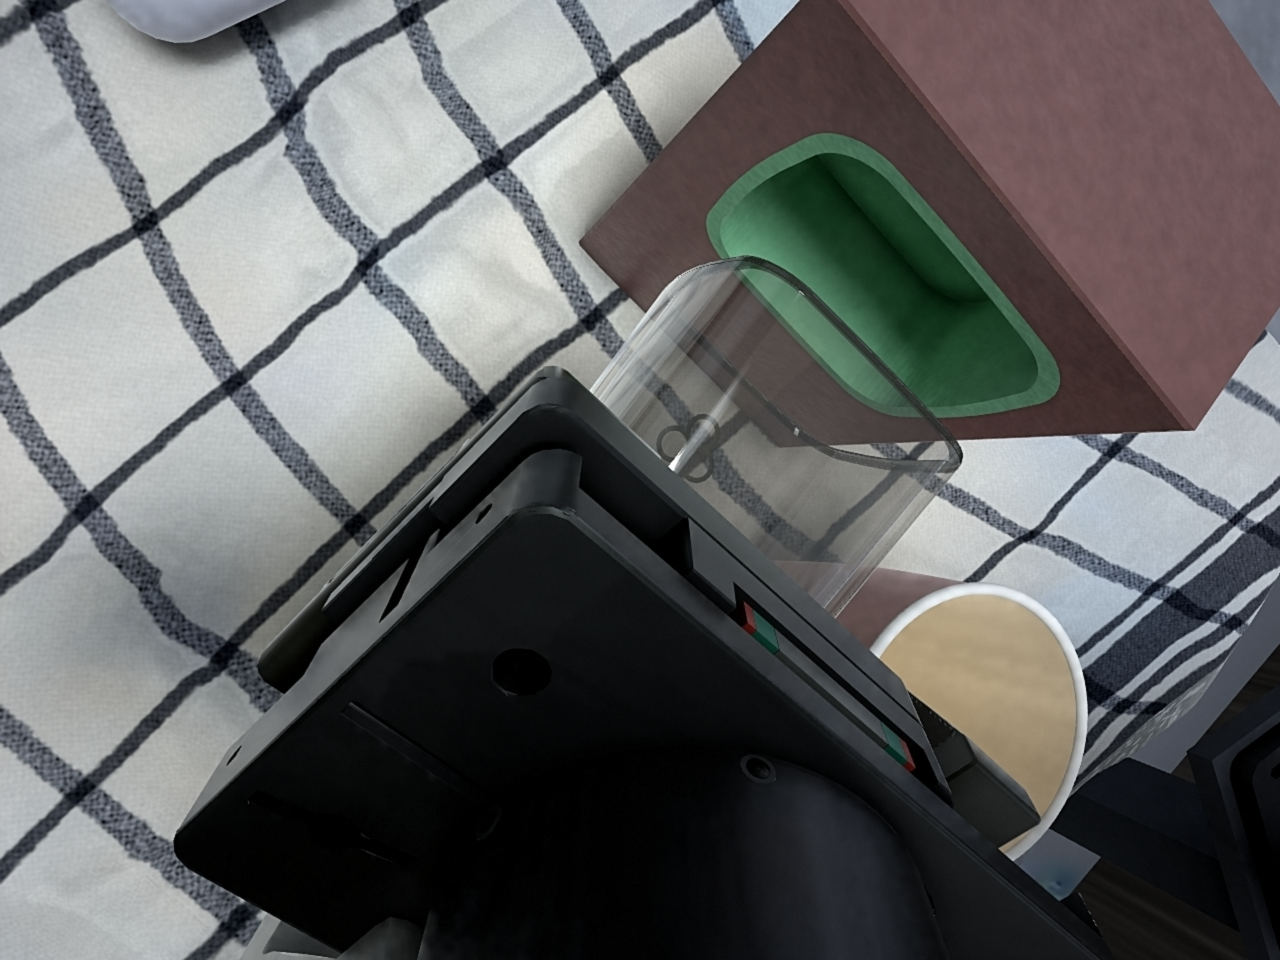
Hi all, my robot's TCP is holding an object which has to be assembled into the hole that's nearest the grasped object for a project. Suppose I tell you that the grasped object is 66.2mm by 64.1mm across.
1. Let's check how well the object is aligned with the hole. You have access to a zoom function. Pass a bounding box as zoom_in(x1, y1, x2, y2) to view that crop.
zoom_in(570, 0, 1230, 660)
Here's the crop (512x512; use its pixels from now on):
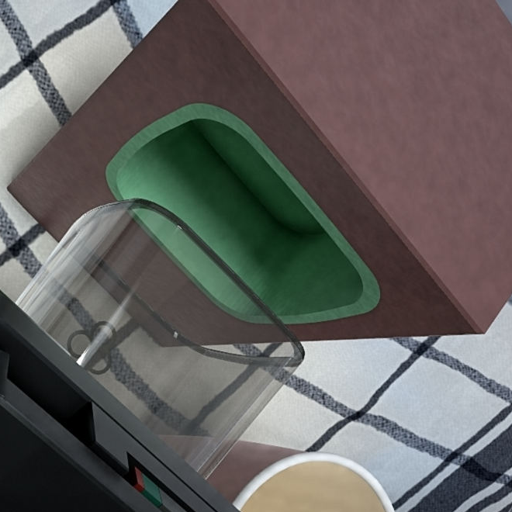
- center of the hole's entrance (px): (226, 233)
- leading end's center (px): (179, 287)
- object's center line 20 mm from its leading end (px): (137, 342)
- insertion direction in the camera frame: [0.63, -0.75, 0.19]
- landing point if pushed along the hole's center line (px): (225, 231)
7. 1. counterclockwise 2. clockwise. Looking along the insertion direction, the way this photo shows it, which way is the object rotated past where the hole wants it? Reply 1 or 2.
2
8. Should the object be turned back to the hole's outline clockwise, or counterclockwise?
counterclockwise
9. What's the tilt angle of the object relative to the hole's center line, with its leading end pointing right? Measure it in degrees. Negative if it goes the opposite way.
-2
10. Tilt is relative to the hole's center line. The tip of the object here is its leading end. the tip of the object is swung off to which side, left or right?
left
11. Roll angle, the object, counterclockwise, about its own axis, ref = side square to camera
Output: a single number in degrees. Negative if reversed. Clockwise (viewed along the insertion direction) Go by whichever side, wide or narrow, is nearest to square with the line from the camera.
-21
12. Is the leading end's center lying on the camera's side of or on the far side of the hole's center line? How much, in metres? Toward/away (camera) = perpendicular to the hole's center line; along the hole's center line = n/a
0.0005 m to the camera's side
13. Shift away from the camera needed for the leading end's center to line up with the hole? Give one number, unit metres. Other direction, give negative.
+0.0005
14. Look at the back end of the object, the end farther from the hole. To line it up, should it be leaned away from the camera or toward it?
Toward it
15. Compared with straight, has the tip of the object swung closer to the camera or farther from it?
closer
